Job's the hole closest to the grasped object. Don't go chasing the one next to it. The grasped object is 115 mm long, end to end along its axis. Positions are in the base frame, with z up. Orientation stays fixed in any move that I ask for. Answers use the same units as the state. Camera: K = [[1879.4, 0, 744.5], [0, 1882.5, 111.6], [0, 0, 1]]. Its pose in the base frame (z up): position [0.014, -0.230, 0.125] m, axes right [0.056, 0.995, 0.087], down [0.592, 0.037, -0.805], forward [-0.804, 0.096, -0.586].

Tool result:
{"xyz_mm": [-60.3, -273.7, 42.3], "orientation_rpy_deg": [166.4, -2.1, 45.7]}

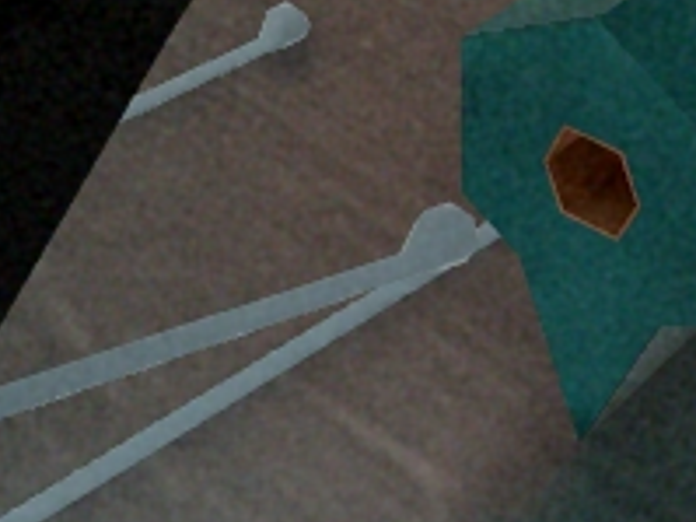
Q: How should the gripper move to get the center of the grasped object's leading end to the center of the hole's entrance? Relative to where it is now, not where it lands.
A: [-9.6, 9.3, -2.8]
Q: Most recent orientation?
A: [166.4, -2.1, 45.7]
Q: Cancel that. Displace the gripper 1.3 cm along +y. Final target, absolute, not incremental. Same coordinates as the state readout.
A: [-60.3, -260.7, 42.3]
